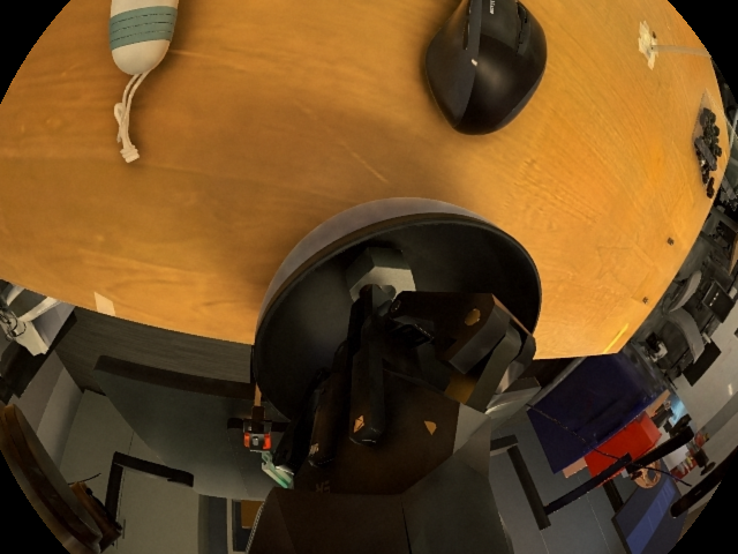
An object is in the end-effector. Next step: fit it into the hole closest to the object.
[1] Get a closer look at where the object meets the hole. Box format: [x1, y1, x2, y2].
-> [300, 240, 420, 360]
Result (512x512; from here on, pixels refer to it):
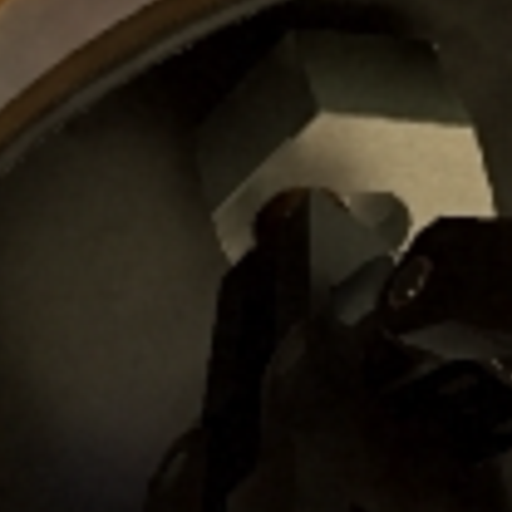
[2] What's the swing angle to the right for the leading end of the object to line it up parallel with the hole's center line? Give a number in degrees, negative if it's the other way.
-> 0
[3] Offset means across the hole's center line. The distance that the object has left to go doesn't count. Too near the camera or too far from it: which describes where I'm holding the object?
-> Too near the camera.
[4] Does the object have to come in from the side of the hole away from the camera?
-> No
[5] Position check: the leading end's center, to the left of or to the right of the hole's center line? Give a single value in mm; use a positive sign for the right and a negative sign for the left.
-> -8.7
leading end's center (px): [300, 223]
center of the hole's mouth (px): [362, 230]
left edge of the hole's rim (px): [313, 245]
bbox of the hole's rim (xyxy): [312, 190, 411, 268]
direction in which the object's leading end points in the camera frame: [-0.18, -0.59, 0.79]
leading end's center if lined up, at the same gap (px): [365, 237]
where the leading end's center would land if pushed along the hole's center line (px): [298, 215]
